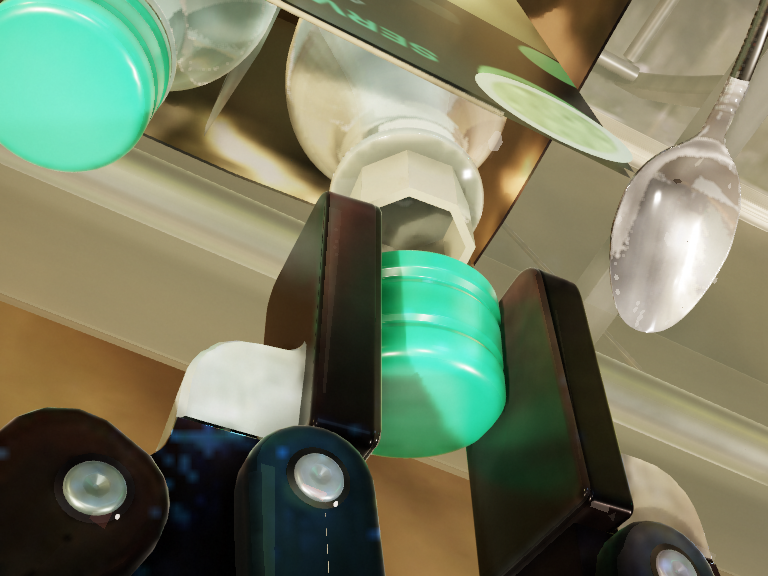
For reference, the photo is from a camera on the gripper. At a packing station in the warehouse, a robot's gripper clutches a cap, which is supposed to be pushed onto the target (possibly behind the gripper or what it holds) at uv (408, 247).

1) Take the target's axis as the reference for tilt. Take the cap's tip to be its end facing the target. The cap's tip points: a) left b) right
b
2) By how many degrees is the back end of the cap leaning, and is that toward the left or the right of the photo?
3°, toward the left.
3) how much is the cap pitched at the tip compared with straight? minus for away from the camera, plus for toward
+17°
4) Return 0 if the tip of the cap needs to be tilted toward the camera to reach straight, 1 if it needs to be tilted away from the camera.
1
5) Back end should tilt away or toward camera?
toward
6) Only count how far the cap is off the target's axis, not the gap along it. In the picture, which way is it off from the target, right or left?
left
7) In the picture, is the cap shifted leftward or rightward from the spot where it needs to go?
It's shifted leftward.
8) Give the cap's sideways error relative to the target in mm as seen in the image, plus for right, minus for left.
-0.6 mm
